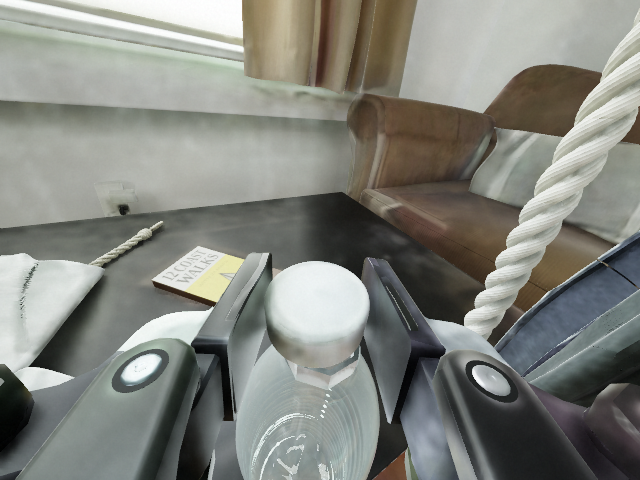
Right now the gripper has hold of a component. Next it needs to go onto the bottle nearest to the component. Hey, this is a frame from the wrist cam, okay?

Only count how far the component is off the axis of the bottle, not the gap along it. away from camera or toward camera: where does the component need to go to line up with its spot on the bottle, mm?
toward camera, 2.1 mm

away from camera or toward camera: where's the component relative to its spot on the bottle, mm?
away from camera, 2.1 mm

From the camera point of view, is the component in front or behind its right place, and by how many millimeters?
Behind, 2.1 mm

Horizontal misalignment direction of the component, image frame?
left

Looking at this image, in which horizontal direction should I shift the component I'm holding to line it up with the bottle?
To the right.

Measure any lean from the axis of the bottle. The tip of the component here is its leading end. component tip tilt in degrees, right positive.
3

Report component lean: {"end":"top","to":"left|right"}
{"end":"top","to":"left"}

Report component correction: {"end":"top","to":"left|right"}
{"end":"top","to":"right"}
